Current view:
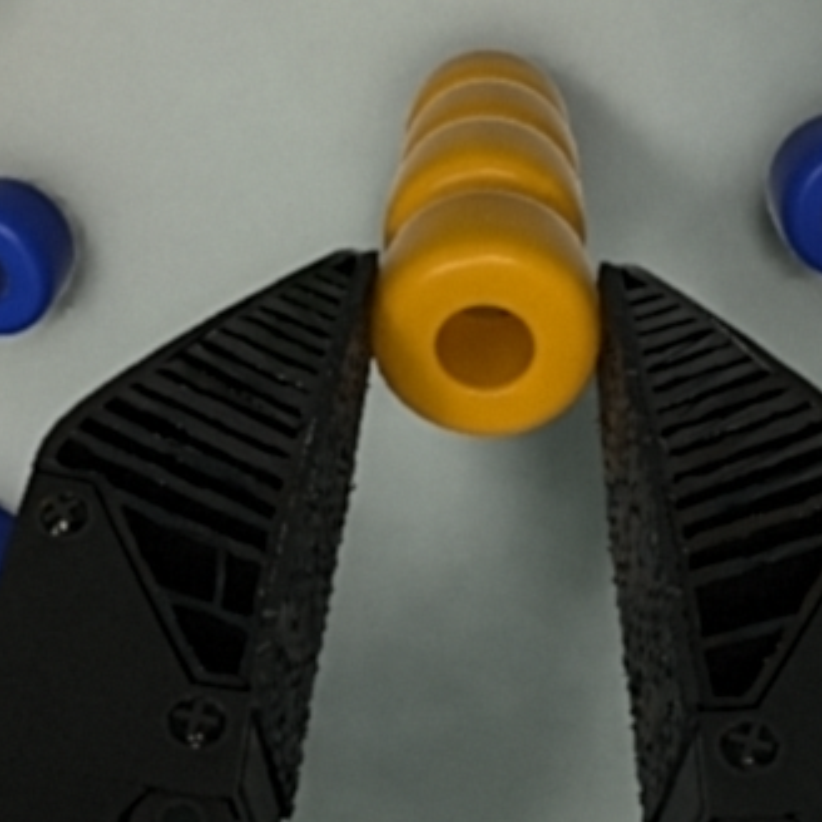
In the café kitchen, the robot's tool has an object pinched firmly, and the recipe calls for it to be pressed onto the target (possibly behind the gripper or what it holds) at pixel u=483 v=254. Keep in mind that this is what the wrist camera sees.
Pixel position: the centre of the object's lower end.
(487, 279)
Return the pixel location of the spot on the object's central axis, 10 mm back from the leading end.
(486, 314)
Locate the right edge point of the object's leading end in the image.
(588, 284)
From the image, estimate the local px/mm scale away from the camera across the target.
6.7
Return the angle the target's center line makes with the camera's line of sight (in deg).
26°
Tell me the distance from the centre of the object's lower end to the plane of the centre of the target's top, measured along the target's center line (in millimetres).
2.4 mm
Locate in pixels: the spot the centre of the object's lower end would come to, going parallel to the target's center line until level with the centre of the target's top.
(487, 271)
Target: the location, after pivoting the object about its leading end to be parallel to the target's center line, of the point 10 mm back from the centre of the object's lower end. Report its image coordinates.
(485, 314)
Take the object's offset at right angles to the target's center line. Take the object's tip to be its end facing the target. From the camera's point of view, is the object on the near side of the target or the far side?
The far side.
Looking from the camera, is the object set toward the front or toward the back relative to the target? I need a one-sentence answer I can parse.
It is set toward the back.
